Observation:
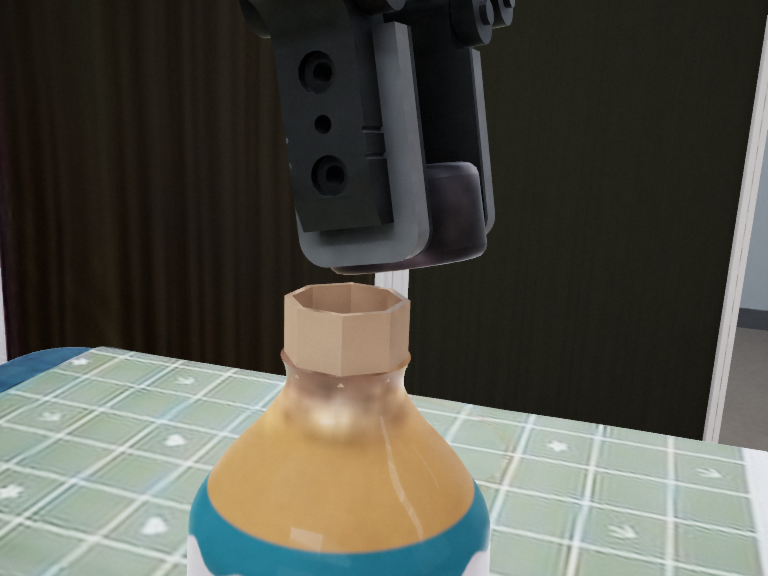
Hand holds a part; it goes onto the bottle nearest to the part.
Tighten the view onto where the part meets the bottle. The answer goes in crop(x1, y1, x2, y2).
crop(190, 40, 620, 470)
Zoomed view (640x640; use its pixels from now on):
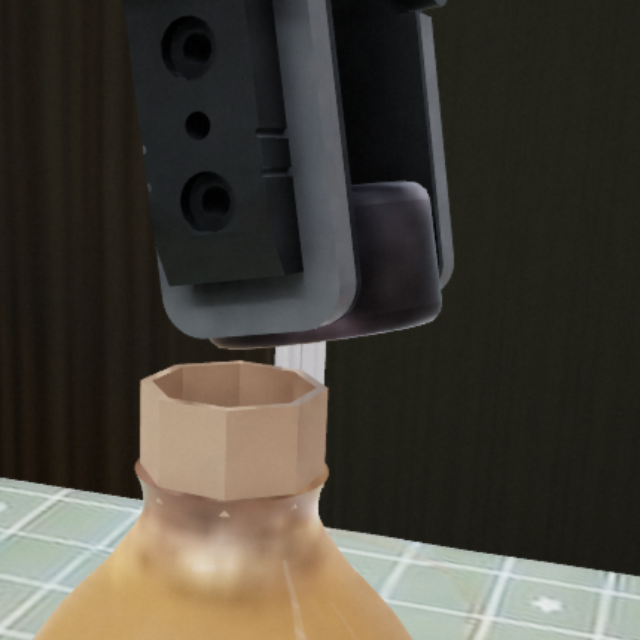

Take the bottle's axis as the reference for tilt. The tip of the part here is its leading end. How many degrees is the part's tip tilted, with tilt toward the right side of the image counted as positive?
10°

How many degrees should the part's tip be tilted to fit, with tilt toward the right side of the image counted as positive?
-10°

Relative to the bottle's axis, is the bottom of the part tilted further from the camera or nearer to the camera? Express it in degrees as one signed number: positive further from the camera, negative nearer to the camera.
-10

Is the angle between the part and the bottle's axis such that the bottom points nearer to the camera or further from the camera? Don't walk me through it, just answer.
Nearer

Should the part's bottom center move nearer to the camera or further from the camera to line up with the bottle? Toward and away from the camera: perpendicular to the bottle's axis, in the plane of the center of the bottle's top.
Further

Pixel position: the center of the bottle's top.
(233, 383)

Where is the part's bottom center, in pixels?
(326, 334)

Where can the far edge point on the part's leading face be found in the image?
(326, 328)

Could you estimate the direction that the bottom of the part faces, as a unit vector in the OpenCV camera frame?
[0.14, 0.99, 0.08]

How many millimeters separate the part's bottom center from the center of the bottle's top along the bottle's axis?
8.4 mm

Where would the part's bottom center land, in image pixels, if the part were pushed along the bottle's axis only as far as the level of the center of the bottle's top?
(323, 398)
